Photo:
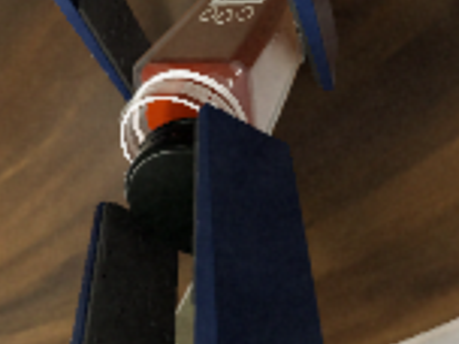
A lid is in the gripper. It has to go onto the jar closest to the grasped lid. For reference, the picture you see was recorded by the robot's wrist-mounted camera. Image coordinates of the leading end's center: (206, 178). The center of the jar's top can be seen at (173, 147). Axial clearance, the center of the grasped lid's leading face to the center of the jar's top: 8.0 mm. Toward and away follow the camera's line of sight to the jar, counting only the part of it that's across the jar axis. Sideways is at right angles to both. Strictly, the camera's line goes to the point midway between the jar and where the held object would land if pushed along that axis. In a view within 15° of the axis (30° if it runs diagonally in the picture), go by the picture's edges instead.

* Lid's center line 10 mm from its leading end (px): (196, 200)
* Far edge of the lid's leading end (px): (177, 220)
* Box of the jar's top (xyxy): [119, 94, 231, 195]
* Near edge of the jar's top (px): (198, 104)
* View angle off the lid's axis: 41 degrees
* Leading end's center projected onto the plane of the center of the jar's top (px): (215, 162)
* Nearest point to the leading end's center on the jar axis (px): (163, 162)
